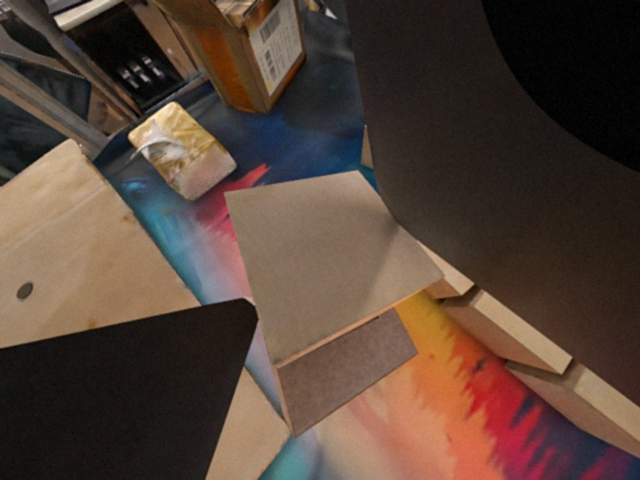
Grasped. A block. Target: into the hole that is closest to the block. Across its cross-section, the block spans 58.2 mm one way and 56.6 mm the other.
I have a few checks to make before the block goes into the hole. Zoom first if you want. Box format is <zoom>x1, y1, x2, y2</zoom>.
<zoom>170, 160, 470, 460</zoom>
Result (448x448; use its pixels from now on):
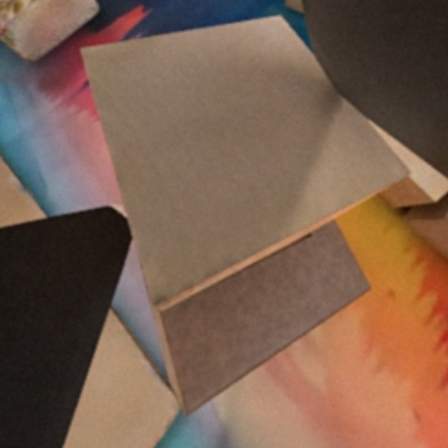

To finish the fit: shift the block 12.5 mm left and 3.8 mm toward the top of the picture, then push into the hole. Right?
Not yet. That move goes the wrong way. Tilt the block's rear end 7° right and 4° toward the bottom of the picture, pivoting on its leading end. Shift the block 12.5 mm right and 3.8 mm toward the top of the picture. Then guide it straight in.

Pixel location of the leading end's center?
x=209, y=196

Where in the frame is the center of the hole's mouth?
x=231, y=196

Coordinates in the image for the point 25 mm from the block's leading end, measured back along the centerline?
x=218, y=170

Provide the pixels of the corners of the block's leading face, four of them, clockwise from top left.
x=116, y=159, x=240, y=121, x=305, y=235, x=160, y=311

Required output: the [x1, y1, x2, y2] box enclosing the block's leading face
[116, 121, 305, 311]

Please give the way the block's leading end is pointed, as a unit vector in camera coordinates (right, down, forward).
[-0.16, 0.56, 0.81]

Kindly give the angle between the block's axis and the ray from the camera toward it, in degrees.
20

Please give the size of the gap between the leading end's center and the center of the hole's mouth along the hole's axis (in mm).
10.1

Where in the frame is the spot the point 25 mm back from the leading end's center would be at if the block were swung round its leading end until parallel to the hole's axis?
x=227, y=175

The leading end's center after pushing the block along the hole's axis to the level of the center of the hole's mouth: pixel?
x=203, y=202
